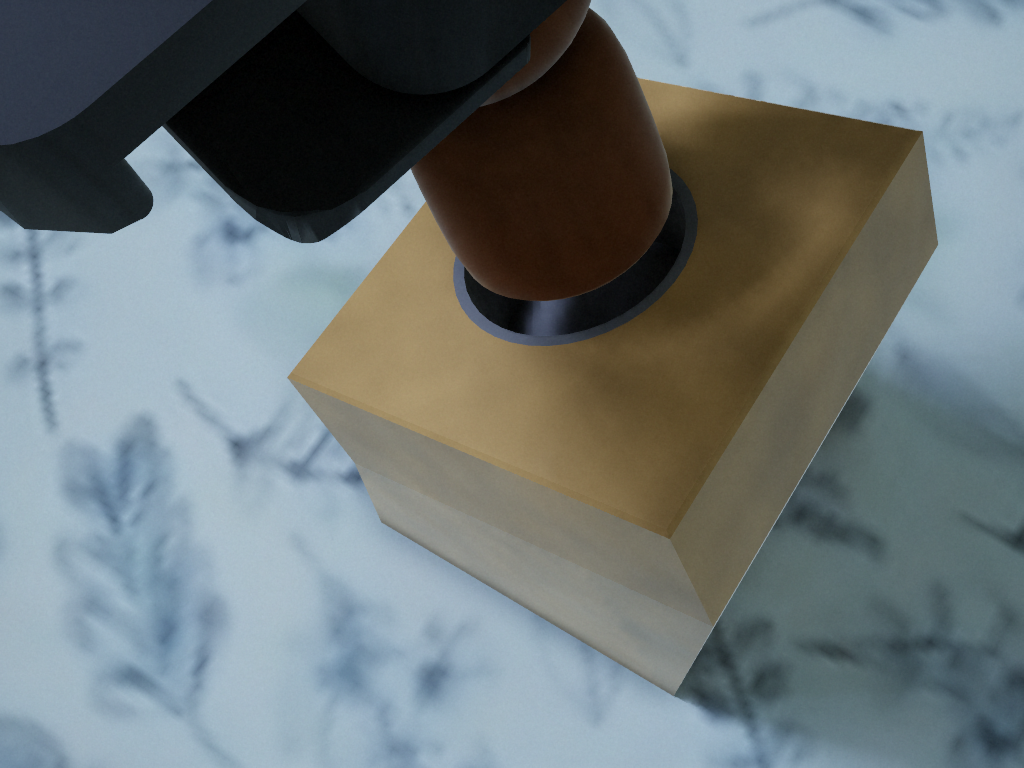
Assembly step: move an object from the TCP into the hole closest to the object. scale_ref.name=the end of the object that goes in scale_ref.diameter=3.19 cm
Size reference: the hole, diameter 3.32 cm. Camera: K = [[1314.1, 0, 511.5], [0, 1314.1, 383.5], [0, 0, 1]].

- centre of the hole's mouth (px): (572,243)
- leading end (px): (567,222)
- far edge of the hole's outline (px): (540,174)
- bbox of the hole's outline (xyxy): [464, 159, 685, 335]
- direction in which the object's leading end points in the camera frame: [0.34, 0.58, 0.74]

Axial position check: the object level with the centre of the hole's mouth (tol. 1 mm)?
no
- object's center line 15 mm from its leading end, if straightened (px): (533,146)
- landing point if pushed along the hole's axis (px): (579,249)

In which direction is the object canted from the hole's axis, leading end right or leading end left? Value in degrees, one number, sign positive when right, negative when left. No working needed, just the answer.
0

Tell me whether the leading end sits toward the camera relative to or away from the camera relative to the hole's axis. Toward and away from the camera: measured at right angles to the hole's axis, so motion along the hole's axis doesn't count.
toward

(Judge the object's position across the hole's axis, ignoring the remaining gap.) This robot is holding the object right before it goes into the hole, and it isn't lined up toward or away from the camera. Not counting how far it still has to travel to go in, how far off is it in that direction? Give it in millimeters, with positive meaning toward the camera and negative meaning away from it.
+2 mm
